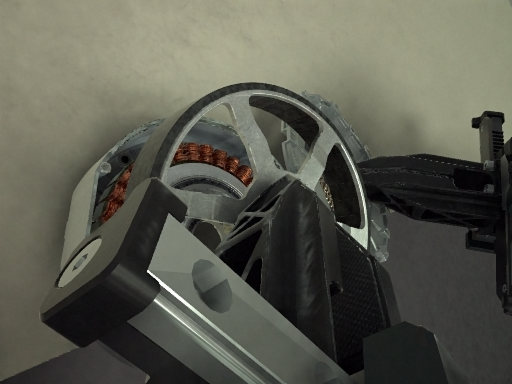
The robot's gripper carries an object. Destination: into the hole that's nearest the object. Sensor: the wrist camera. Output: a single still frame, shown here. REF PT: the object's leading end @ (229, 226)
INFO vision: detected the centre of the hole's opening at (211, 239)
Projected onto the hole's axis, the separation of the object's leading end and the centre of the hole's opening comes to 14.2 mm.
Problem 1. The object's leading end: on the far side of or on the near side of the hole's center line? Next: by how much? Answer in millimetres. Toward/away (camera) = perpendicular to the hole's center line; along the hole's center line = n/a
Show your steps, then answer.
Leading end at (229, 226), hole at (211, 239)
Gap along the axis ≈ 14.2 mm
Pushed straight in, it lands at (208, 234)
Its miss has a component of 0.4 px to the near side
Scale that way ≈ 2.32 px/mm
Offset = 0.4 / 2.32 = 0.2 mm
Answer: Near side, 0.2 mm
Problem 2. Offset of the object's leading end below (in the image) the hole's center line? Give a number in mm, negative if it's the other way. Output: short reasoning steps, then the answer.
Leading end at (229, 226), hole at (211, 239)
Gap along the axis ≈ 14.2 mm
Pushed straight in, it lands at (208, 234)
Its miss has a component of 6.2 px toward the top of the picture
Scale that way ≈ 2.74 px/mm
Offset = 6.2 / 2.74 = 2.3 mm
Answer: -2.3
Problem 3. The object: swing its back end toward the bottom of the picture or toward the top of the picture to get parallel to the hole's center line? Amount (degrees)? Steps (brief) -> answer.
Leading end at (229, 226)
10 mm back along its center line: (247, 224)
If it were straight, that would be at (246, 220)
The difference has a component of 4.5 px toward the bottom of the picture
At about 3.07 px/mm, that's 4.5 / 3.07 = 1.5 mm
Its back end leans asin(1.5 / 10) = 9° that way, so its leading end points toward the top of the picture
Answer: Up, 9 deg
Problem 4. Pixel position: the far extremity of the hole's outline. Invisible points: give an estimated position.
(227, 234)
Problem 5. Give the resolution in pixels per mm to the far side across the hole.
2.3
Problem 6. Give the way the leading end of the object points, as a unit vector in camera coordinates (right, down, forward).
[-0.60, 0.11, 0.79]
